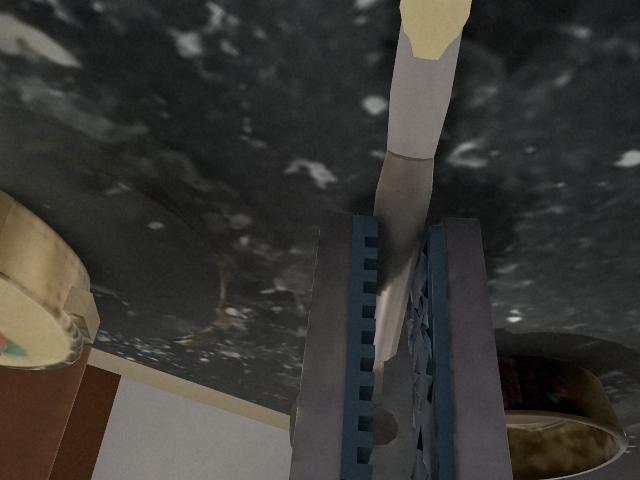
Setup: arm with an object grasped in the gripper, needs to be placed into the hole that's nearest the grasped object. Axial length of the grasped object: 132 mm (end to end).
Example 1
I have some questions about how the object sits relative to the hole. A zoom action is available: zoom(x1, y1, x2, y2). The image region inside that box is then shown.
zoom(260, 330, 410, 480)
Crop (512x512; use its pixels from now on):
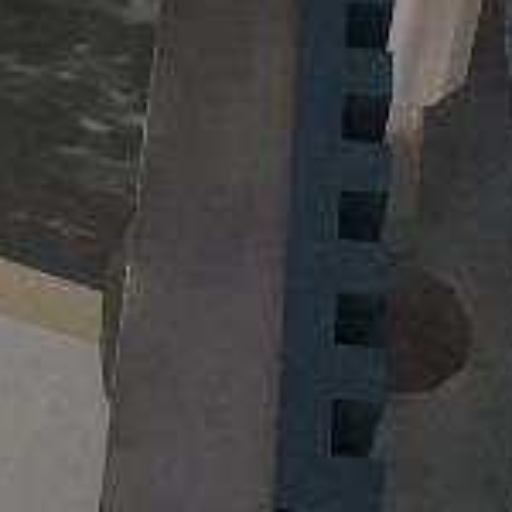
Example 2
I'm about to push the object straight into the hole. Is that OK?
No. Swing the object's tail end 2° right and 4° toward the camera, pivoting on its leading end. Shift the object 0.4 cm right and 0.7 cm toward the camera. Then push it straight in.
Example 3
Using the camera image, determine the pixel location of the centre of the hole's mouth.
(401, 327)
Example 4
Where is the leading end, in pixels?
(377, 205)
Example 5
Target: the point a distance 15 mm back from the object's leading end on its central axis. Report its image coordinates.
(393, 109)
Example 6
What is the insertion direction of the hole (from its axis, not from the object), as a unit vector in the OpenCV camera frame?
[-0.02, 0.58, 0.81]
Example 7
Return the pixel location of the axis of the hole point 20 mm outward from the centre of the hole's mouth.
(431, 231)
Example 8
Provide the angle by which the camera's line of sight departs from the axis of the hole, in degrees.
19
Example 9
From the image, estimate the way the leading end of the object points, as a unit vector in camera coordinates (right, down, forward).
[-0.01, 0.64, 0.76]
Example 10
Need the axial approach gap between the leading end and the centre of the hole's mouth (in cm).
0.4
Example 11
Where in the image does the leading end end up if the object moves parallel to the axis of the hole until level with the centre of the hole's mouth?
(373, 222)
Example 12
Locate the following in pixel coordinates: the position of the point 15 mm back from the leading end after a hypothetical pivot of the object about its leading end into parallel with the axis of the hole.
(397, 125)
